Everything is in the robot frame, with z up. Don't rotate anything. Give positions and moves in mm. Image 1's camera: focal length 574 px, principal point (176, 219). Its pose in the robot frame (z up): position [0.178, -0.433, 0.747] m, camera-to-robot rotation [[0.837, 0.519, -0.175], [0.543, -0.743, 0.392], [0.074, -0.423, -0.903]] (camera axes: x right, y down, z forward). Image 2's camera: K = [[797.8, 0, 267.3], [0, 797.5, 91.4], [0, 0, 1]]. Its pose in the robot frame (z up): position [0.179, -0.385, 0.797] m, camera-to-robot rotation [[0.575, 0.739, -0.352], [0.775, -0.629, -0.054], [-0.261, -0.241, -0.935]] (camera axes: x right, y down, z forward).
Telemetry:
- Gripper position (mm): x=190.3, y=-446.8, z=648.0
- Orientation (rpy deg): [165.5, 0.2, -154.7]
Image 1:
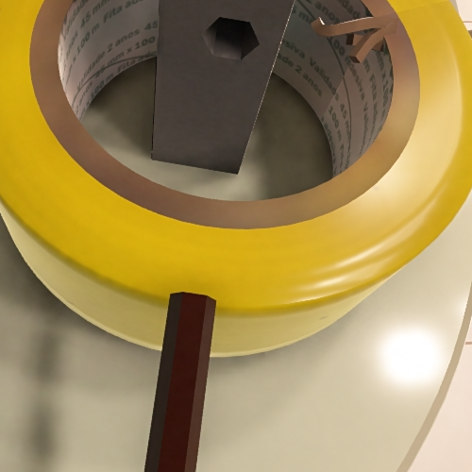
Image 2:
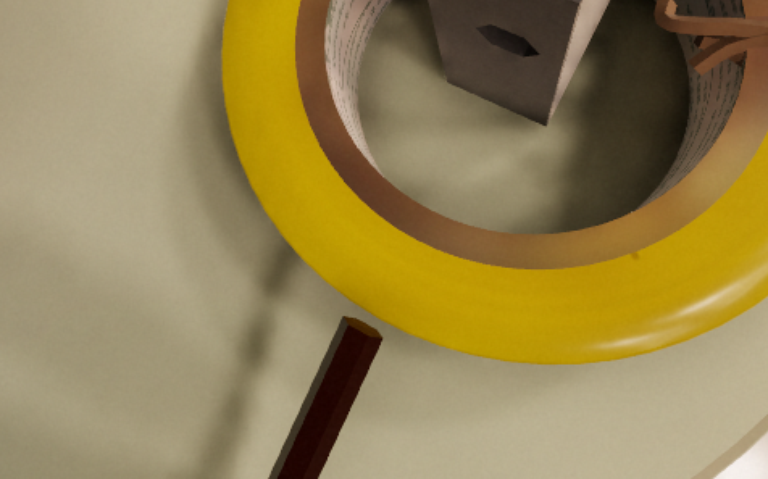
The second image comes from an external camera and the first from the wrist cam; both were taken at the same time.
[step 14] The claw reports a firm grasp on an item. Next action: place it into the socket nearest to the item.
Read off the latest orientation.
[165.5, 0.2, -154.7]
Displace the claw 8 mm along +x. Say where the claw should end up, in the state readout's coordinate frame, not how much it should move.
x=198.3, y=-446.8, z=648.0
